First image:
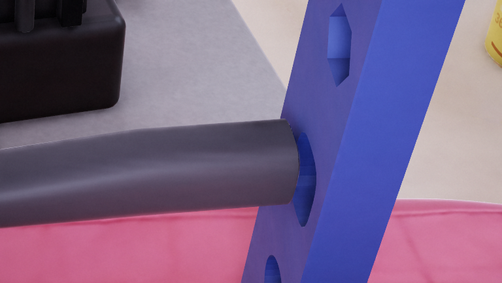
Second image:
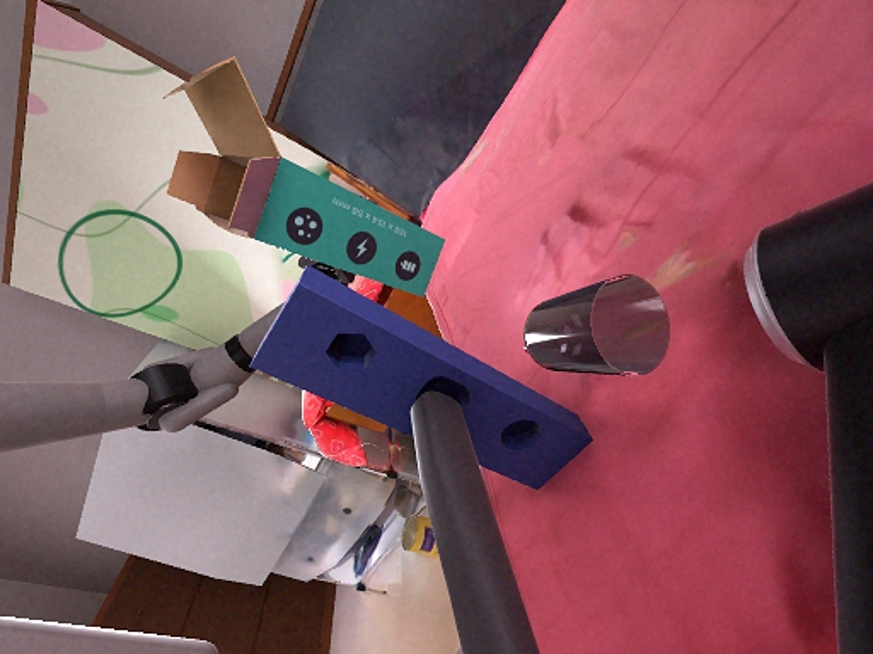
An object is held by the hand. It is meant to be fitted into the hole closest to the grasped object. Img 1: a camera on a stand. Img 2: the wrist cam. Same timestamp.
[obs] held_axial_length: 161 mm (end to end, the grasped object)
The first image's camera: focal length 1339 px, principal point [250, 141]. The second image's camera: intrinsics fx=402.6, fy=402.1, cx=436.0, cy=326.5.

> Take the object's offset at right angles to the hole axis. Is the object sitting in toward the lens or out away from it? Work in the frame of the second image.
out
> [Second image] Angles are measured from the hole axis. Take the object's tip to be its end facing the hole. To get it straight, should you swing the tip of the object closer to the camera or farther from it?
closer
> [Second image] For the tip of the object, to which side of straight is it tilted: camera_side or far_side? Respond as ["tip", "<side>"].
["tip", "far_side"]
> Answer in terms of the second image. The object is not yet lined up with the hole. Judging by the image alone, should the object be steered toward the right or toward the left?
Toward the right
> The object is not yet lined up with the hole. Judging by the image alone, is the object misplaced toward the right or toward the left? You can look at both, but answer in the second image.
Toward the left
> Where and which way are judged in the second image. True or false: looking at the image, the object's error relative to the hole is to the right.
False
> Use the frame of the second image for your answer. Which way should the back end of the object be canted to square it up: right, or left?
It should be canted left.
